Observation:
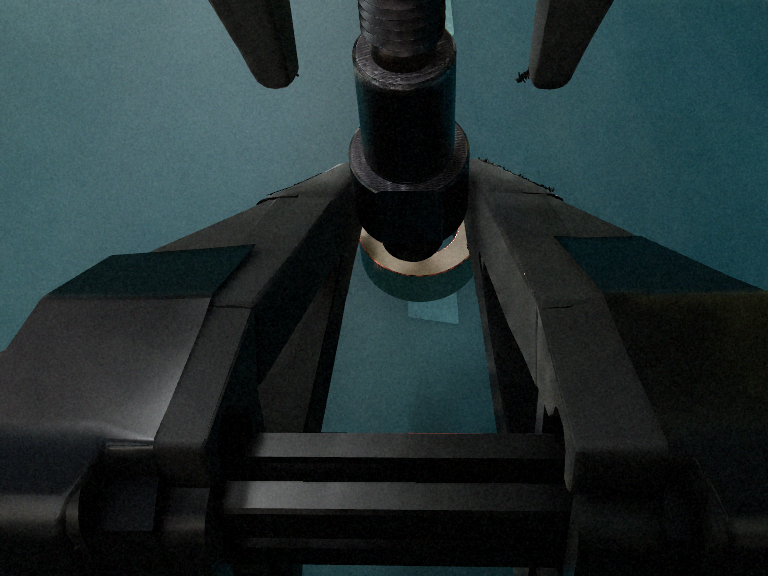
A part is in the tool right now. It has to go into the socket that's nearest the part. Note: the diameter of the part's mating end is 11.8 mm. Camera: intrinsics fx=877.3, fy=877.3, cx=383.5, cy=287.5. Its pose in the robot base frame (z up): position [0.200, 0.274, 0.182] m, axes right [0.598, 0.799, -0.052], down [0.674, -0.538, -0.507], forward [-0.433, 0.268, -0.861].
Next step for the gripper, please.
Move the part 1.6 mm to the right and 7.4 mm away from the viewer. Then guide it straight in.
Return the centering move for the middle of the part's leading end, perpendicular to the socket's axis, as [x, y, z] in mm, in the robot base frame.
[-5.0, 5.7, 0.0]
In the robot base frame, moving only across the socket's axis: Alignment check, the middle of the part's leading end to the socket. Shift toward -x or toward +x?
-x
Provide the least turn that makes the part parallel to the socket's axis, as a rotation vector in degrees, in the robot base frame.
[0, 0, 0]
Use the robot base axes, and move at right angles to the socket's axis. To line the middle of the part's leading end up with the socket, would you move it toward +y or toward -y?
+y
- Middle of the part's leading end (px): (412, 239)
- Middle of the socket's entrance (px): (419, 223)
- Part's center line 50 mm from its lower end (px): (402, 41)
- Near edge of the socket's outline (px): (421, 255)
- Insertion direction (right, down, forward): [0.05, 0.51, 0.86]
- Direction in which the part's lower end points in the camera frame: [0.05, 0.51, 0.86]
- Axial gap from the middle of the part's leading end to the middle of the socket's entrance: 5.3 mm
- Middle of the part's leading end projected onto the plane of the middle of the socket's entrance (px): (412, 254)
